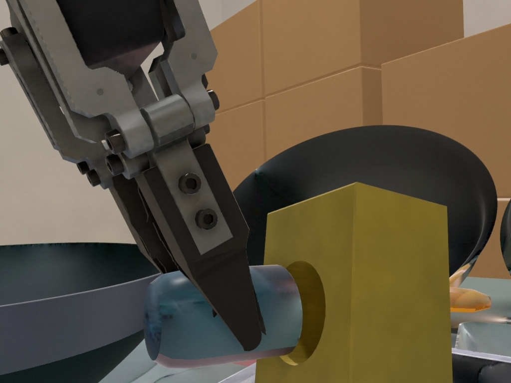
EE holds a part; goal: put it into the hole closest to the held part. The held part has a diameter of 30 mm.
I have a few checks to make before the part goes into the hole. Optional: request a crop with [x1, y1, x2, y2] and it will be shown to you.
[90, 73, 400, 383]
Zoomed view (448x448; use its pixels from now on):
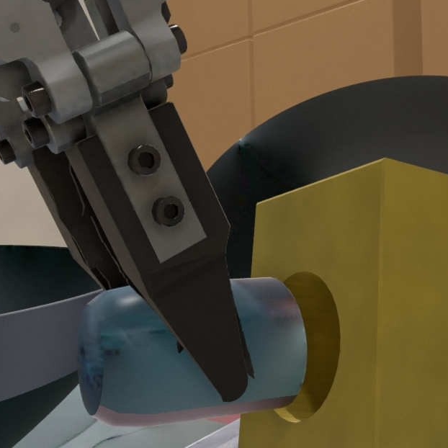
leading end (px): x=275, y=341
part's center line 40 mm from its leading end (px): x=109, y=357
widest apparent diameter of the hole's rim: 151 px
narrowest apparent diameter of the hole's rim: 80 px
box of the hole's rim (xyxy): [259, 271, 340, 421]
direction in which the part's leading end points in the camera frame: [0.90, 0.02, 0.43]
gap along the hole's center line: 5.8 mm
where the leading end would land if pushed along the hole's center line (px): x=296, y=343

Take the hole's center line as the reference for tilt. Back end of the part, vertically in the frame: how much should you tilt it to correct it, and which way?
10°, up

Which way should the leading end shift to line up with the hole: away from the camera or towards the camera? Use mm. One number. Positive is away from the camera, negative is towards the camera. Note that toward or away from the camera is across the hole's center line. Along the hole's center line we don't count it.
-0.1

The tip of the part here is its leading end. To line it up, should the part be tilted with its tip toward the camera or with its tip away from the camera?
Tilt it 3° with its tip away from the camera.

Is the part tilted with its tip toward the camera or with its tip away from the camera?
It's tilted 3° with its tip toward the camera.

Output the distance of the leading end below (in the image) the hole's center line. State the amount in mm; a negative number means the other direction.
-0.2
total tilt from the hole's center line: 11°
